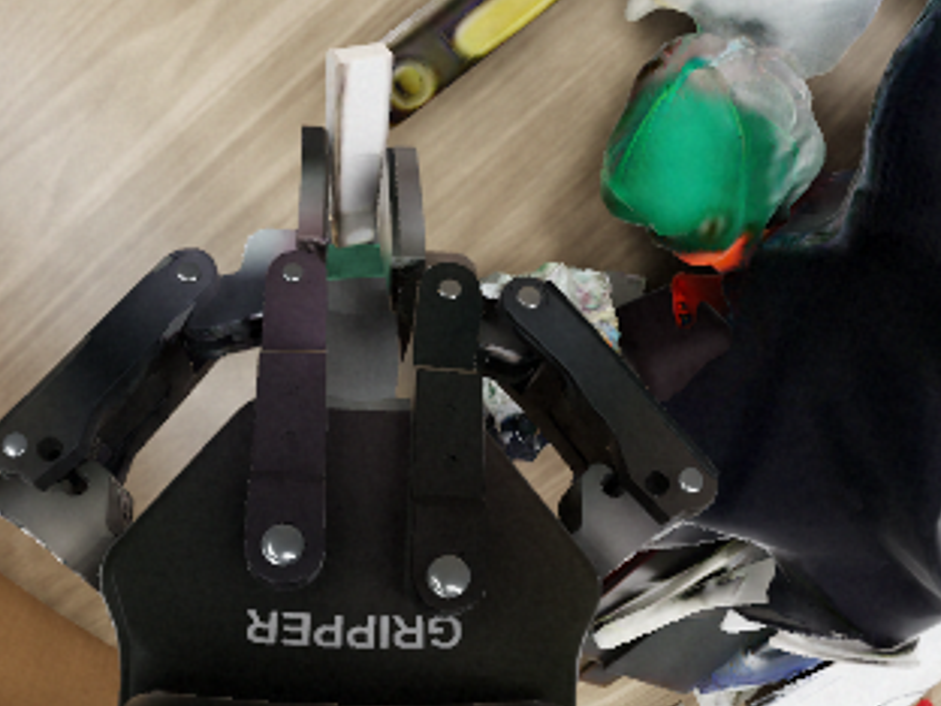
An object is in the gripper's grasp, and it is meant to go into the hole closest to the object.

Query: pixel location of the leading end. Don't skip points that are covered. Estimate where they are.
[352, 239]
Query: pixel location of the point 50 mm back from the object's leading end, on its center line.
[359, 82]
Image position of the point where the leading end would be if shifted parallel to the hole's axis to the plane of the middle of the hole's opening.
[352, 260]
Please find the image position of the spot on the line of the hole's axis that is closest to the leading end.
[358, 240]
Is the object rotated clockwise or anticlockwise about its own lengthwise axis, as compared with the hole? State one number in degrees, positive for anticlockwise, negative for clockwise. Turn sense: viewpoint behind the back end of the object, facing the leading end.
18.1
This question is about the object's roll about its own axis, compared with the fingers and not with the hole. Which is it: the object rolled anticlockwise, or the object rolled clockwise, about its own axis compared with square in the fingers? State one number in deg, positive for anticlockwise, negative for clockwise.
20.7
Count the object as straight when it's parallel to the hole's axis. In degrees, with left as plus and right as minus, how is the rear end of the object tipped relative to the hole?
-2.2°
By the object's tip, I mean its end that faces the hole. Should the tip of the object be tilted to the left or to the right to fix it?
The tip should be tilted to the right.
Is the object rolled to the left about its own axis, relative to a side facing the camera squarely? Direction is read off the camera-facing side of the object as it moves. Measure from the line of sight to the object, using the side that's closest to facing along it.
No
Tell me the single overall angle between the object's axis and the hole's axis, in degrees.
2.4 degrees
